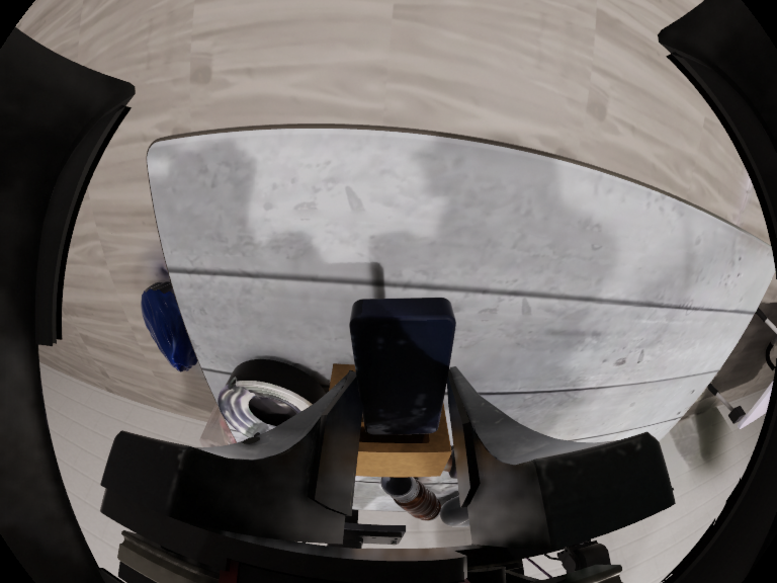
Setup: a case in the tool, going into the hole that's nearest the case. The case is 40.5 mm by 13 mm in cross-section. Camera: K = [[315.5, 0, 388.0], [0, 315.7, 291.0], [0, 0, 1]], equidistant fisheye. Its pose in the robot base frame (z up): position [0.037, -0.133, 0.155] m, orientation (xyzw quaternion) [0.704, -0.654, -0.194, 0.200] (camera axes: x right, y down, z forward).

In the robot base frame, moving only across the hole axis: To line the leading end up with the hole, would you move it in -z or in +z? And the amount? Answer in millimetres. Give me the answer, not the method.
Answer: +z, 2.4 mm
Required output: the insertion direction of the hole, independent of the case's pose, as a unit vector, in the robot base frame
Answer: [-1.00, 0.00, 0.00]
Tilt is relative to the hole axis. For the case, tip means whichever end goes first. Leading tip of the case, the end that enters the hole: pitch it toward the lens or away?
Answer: Toward the lens
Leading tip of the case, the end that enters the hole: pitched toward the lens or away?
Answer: Away
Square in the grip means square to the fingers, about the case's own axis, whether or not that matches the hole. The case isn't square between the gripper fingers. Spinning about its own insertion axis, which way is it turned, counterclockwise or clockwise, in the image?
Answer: counterclockwise
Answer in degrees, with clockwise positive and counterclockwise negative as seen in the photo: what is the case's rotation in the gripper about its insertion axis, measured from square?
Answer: -2°
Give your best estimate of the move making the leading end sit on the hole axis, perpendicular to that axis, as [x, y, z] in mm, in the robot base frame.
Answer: [0.0, 4.3, 2.4]
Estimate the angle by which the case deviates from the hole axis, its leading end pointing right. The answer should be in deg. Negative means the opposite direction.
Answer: 5
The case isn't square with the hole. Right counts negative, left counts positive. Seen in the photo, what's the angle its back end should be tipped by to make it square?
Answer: -5°
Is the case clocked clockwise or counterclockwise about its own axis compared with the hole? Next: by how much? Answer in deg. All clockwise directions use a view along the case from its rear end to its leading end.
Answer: Clockwise, 1°
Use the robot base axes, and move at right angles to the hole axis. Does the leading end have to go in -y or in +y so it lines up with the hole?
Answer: +y
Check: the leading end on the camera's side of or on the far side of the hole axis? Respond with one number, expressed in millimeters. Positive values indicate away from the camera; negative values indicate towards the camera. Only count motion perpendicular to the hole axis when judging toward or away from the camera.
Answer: 3.0
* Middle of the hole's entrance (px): (393, 433)
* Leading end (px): (401, 425)
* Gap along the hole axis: 4.6 mm
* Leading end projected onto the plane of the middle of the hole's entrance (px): (400, 430)
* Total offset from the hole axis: 5.0 mm
